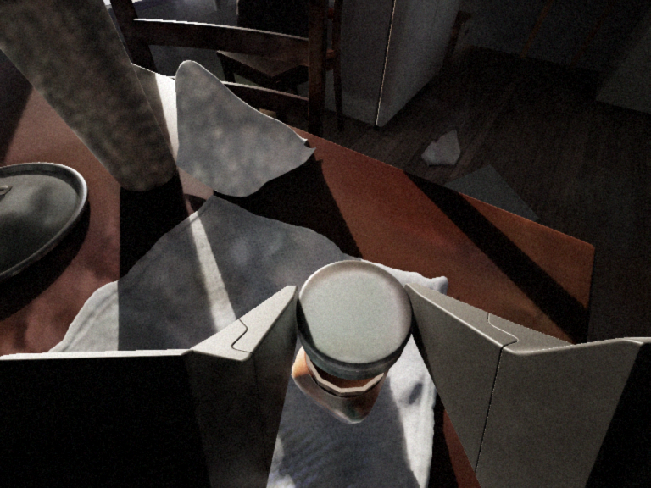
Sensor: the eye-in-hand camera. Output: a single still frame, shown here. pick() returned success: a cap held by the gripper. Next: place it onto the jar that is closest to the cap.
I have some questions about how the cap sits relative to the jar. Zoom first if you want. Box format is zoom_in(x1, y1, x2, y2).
zoom_in(260, 230, 440, 410)
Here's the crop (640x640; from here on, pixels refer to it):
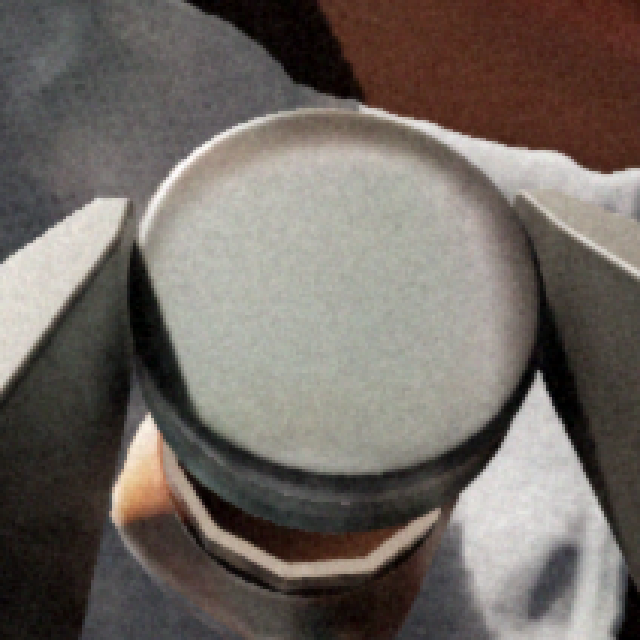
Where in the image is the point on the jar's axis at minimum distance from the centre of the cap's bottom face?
(318, 368)
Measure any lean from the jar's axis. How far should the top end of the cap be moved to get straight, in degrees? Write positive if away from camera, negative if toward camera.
-4°
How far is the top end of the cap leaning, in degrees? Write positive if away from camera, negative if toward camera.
+4°
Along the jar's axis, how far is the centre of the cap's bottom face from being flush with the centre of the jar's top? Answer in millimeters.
14.8 mm
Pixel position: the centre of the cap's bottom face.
(326, 327)
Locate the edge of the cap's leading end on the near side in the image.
(283, 527)
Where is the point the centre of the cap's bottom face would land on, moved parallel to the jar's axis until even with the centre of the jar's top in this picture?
(316, 372)
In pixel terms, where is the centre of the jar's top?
(309, 409)
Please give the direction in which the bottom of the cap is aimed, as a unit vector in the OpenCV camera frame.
[-0.01, 0.65, 0.76]
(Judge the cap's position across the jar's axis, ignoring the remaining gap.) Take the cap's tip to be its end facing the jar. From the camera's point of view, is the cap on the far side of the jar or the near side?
The far side
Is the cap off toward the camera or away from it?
away
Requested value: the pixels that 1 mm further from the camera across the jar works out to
8.5
